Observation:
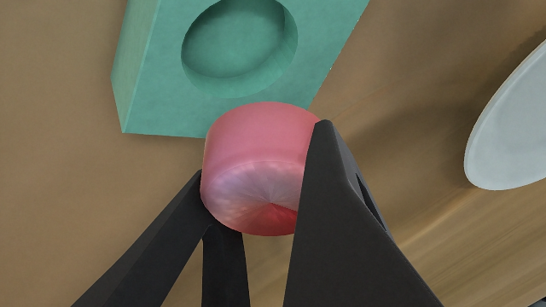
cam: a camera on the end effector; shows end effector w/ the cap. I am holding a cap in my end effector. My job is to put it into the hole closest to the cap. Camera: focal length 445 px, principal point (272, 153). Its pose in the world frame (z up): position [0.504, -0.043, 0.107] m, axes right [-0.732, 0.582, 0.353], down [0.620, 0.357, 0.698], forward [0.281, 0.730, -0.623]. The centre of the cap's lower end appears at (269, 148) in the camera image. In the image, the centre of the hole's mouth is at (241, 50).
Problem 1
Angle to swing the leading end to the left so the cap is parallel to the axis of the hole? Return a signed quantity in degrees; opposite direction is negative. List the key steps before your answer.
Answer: Leading end at (269, 148)
10 mm back along its center line: (269, 179)
If it were straight, that would be at (283, 177)
The difference has a component of 13.0 px to the left
At about 4.13 px/mm, that's 13.0 / 4.13 = 3.1 mm
Its rear end leans asin(3.1 / 10) = 18° that way, so its leading end points to the right
Answer: 18
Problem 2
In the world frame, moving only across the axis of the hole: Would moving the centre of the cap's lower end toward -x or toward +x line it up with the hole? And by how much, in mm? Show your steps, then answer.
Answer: Move to the right ≈ 5.8 mm, along [-0.94, 0.33, 0.00]
Move away from the viewer ≈ -9.2 mm, along [0.33, 0.94, 0.00]
x: 5.8 × -0.94 + -9.2 × 0.33 = -8.5 mm
Answer: -x, 8.5 mm
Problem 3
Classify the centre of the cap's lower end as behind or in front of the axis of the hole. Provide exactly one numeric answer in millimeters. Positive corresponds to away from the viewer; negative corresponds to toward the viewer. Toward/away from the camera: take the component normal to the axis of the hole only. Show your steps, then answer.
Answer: Leading end at (269, 148), hole at (241, 50)
Gap along the axis ≈ 28.5 mm
Pushed straight in, it lands at (235, 82)
Its miss has a component of 24.9 px away from the viewer
Scale that way ≈ 2.72 px/mm
Offset = 24.9 / 2.72 = 9.2 mm
Answer: 9.2
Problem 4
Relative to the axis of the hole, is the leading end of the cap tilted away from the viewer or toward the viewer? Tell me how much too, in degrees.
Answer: away, 7°
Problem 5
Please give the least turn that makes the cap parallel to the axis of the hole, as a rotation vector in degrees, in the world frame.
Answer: [-13, -15, 0]
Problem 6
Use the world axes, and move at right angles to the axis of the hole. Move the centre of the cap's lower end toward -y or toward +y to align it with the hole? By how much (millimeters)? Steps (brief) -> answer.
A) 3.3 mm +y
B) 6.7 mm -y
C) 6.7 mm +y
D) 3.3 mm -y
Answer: Move to the right ≈ 5.8 mm, along [-0.94, 0.33, 0.00]
Move away from the viewer ≈ -9.2 mm, along [0.33, 0.94, 0.00]
y: 5.8 × 0.33 + -9.2 × 0.94 = -6.7 mm
Answer: B
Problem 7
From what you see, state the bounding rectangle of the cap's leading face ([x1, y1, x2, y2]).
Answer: [205, 101, 331, 187]
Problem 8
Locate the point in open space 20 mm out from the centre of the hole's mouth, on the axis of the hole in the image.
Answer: (266, 94)
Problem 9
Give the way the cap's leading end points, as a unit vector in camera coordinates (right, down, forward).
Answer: [-0.02, -0.74, 0.67]
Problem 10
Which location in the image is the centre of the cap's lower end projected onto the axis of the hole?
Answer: (278, 116)
